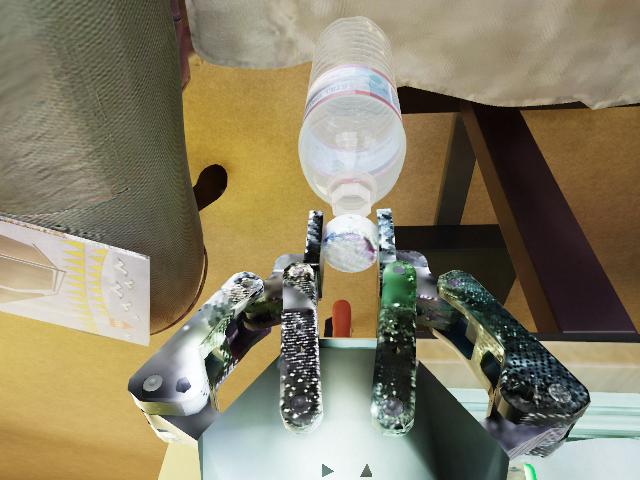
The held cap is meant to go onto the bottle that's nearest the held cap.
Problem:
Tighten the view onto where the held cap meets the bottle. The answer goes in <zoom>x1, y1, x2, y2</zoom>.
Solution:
<zoom>260, 140, 420, 300</zoom>
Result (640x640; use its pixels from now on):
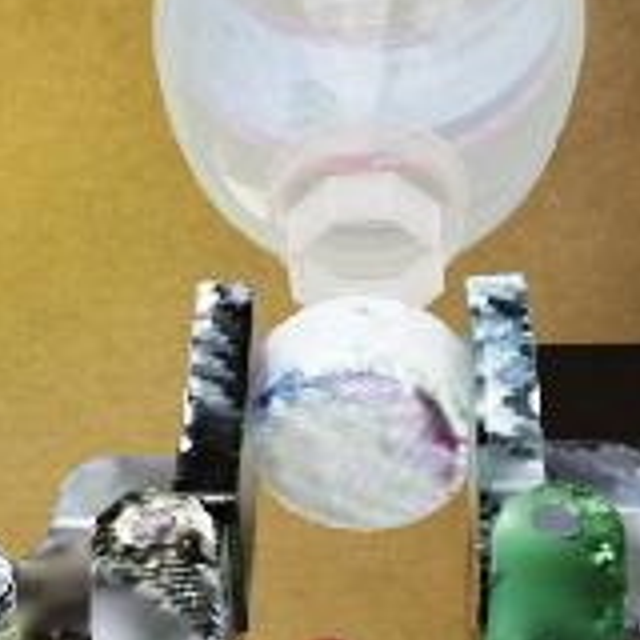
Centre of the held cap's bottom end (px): [363, 391]
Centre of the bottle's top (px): [365, 271]
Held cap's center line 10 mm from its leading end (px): [362, 444]
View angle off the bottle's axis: 42.4°
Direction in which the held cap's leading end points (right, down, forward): [0.07, -0.60, 0.79]
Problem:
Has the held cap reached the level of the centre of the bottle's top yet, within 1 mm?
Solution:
No
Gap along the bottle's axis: 27.4 mm
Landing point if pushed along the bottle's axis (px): [364, 236]
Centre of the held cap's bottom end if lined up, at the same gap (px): [365, 425]
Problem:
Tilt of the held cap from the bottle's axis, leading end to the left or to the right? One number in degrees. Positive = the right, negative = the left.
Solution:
+0.6
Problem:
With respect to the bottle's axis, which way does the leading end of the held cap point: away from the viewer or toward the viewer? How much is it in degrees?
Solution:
9.6° away
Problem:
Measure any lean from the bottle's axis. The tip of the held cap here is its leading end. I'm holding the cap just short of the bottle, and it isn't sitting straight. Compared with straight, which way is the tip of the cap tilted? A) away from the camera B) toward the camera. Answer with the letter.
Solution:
A
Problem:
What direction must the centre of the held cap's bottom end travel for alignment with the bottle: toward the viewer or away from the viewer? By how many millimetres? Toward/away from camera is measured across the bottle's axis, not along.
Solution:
6.0 mm away
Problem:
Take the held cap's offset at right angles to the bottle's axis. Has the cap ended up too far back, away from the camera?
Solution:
No
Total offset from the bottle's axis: 6.0 mm
